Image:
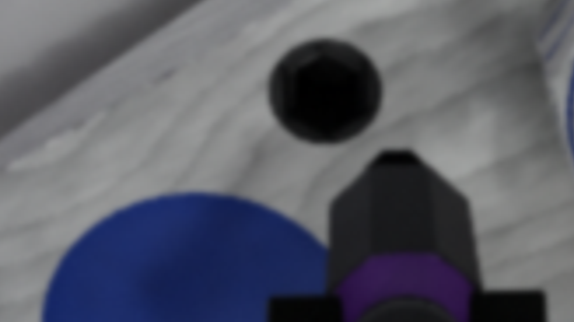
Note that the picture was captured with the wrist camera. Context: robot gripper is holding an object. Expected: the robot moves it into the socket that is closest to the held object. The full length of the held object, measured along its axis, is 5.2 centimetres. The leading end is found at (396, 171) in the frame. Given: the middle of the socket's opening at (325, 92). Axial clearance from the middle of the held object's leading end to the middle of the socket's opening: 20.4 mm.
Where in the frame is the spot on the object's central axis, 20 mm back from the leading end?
(401, 255)
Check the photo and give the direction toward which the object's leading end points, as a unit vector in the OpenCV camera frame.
[-0.02, -0.38, 0.92]
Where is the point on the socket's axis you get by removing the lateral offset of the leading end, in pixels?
(322, 162)
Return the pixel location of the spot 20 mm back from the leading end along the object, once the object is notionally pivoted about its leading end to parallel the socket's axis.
(402, 258)
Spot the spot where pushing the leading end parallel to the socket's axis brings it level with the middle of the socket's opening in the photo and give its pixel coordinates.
(391, 100)
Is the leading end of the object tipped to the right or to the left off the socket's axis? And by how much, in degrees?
0°
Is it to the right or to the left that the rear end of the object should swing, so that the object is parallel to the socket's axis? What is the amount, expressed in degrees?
0°
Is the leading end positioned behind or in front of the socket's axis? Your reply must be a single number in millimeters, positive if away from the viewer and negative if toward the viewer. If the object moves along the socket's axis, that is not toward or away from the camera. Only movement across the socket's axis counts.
1
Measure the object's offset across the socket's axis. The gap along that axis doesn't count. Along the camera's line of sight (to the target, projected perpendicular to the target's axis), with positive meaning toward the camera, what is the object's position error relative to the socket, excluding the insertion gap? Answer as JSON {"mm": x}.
{"mm": -1}
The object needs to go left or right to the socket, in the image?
Left
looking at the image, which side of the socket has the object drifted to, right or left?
right
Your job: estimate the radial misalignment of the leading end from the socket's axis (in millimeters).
8
